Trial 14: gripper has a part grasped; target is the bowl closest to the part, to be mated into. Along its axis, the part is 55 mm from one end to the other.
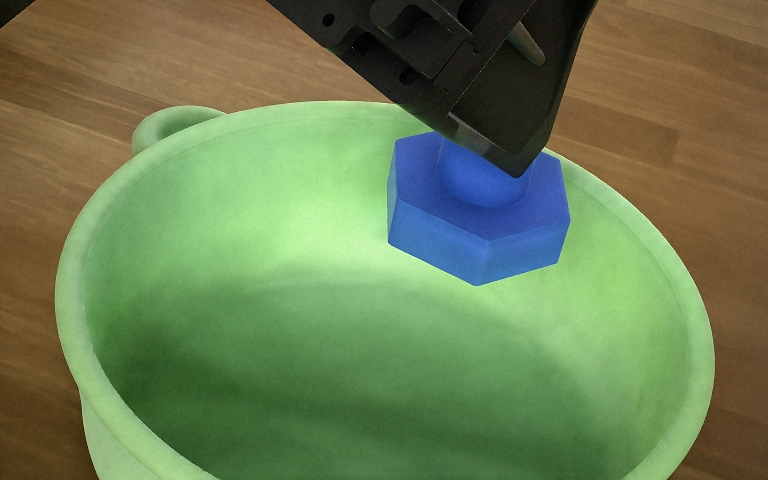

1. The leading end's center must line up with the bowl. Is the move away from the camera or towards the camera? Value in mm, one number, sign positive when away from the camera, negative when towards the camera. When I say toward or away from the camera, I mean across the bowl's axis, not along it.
-28.5
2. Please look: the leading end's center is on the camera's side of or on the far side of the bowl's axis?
far side
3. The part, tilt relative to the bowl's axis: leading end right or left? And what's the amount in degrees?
left, 1°
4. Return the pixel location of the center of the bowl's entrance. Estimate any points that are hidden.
(390, 283)
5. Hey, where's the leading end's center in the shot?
(470, 223)
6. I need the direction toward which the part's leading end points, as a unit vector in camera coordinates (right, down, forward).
[-0.15, 0.76, 0.63]
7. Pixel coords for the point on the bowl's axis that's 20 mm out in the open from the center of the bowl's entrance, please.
(402, 218)
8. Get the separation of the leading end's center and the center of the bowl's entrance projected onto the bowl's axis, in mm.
0.7 mm
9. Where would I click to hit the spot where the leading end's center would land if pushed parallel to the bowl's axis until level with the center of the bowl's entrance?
(469, 225)
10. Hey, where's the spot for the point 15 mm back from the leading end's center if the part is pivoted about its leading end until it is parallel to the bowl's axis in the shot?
(481, 176)
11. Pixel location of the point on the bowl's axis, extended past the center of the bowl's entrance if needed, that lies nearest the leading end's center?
(390, 281)
